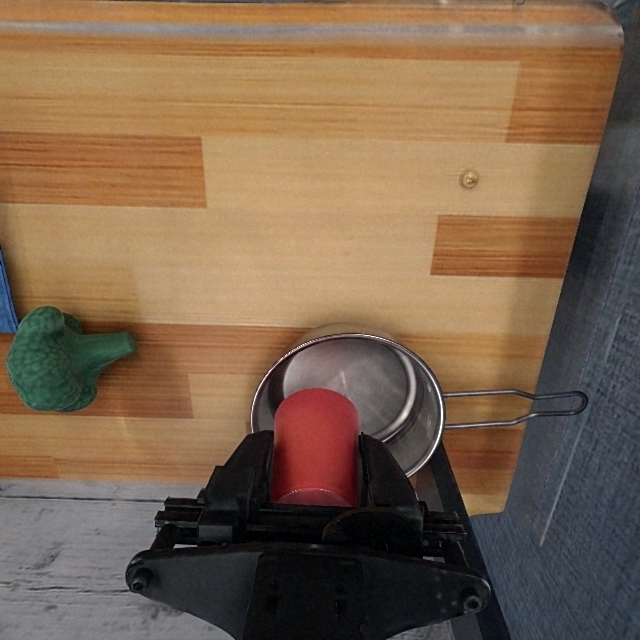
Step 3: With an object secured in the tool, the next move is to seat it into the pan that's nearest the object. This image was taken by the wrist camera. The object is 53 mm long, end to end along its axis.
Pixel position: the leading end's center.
(317, 422)
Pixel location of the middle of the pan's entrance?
(347, 421)
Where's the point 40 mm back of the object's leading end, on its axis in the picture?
(314, 490)
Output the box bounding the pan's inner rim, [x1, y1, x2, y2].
[257, 339, 437, 489]
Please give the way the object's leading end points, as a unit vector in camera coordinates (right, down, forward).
[0.03, -0.45, 0.90]
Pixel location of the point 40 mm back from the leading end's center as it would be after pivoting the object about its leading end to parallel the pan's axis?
(315, 485)
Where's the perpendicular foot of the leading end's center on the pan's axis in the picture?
(347, 423)
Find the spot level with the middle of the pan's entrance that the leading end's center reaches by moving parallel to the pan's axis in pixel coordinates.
(317, 420)
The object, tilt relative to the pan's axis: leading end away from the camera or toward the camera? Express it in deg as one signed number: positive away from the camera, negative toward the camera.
-4
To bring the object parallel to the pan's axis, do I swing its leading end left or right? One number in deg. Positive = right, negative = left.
-1
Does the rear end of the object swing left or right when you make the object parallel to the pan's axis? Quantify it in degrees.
right, 1°
